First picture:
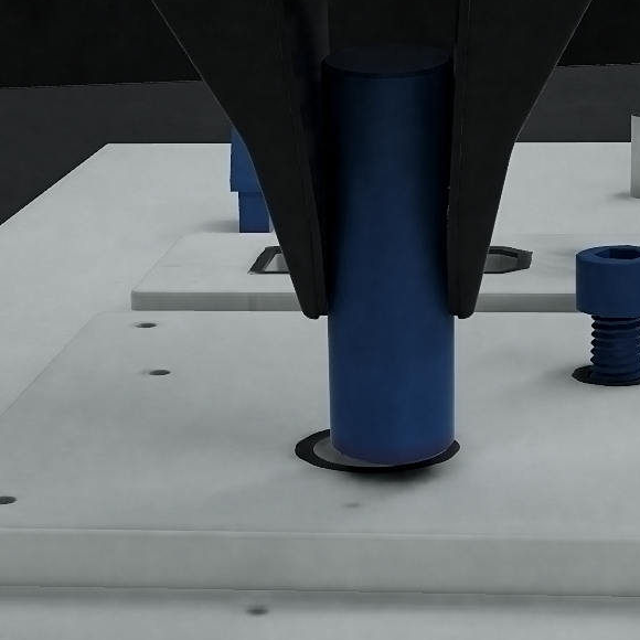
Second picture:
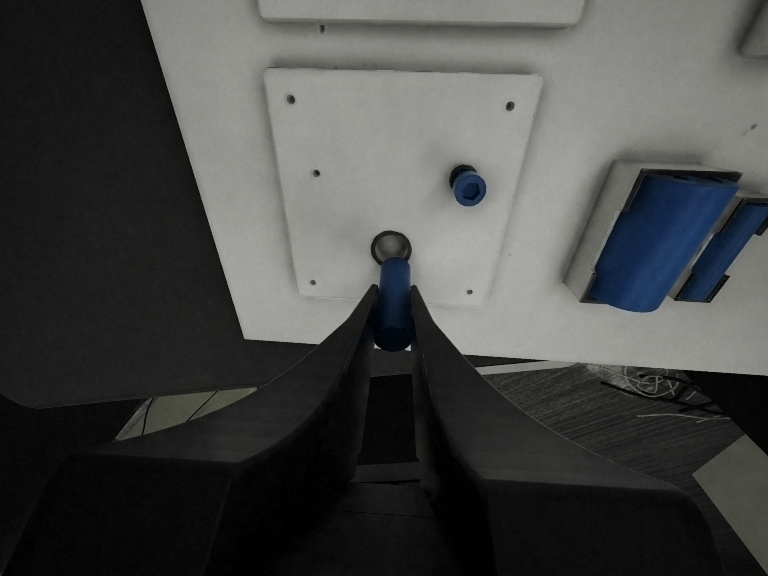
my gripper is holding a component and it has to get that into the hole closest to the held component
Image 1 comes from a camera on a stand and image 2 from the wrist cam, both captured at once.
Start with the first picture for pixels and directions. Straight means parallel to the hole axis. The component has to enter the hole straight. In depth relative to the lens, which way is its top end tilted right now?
Toward the lens

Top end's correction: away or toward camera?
away

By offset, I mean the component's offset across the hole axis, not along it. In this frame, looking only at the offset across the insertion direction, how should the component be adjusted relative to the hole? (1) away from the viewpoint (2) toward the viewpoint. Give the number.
1

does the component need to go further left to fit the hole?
yes

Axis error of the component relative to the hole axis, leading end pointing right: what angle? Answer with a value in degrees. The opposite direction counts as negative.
0
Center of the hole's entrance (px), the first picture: (377, 447)
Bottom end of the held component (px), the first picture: (392, 441)
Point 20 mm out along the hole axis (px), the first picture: (374, 301)
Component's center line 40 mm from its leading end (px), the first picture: (385, 138)
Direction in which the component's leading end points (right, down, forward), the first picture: [0.02, 0.91, 0.42]
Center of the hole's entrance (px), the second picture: (391, 250)
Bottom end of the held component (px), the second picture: (395, 268)
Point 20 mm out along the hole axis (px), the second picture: (389, 268)
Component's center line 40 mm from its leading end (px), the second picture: (392, 322)
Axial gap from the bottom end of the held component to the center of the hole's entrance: 3.7 mm
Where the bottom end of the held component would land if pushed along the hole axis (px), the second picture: (395, 265)
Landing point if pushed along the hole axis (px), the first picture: (393, 468)
